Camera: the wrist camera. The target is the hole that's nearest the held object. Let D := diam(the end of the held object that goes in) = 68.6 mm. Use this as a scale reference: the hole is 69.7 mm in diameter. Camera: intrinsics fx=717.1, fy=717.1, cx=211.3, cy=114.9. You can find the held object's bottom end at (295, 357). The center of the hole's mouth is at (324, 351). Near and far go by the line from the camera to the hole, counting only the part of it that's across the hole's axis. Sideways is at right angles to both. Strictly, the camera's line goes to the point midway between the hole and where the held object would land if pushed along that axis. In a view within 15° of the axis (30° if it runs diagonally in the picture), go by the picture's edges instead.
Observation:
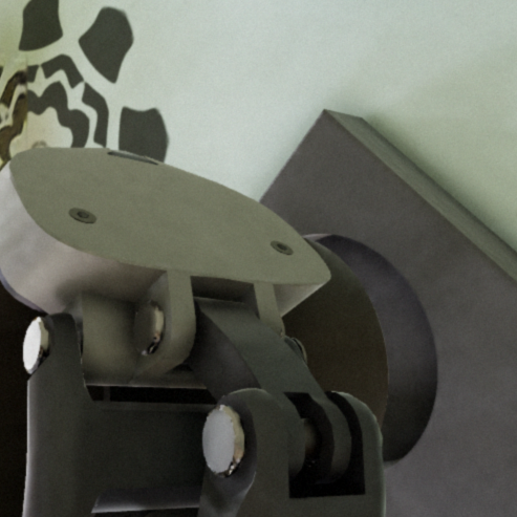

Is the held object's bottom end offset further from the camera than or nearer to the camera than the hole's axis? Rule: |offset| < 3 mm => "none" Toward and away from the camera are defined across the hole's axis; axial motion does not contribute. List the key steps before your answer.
Leading end at (295, 357), hole at (324, 351)
Gap along the axis ≈ 24.4 mm
Pushed straight in, it lands at (340, 345)
Its miss has a component of 16.8 px nearer to the camera
Scale that way ≈ 2.87 px/mm
Offset = 16.8 / 2.87 = 5.9 mm
Answer: Nearer
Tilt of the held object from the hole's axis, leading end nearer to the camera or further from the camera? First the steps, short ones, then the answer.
Leading end at (295, 357)
50 mm back along its center line: (140, 373)
If it were straight, that would be at (168, 390)
The difference has a component of 27.7 px further from the camera
At about 3.23 px/mm, that's 27.7 / 3.23 = 8.6 mm
Its tail end leans asin(8.6 / 50) = 10° that way, so its leading end points nearer to the camera
Answer: Nearer
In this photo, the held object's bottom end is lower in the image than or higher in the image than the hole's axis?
Higher
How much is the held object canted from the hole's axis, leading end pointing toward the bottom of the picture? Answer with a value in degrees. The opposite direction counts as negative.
6
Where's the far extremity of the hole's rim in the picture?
(237, 374)
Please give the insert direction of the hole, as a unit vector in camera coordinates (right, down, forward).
[0.64, 0.11, 0.76]
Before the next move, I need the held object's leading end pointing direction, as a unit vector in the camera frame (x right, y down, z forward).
[0.77, 0.13, 0.62]
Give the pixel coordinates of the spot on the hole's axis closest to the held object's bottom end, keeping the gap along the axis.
(278, 363)
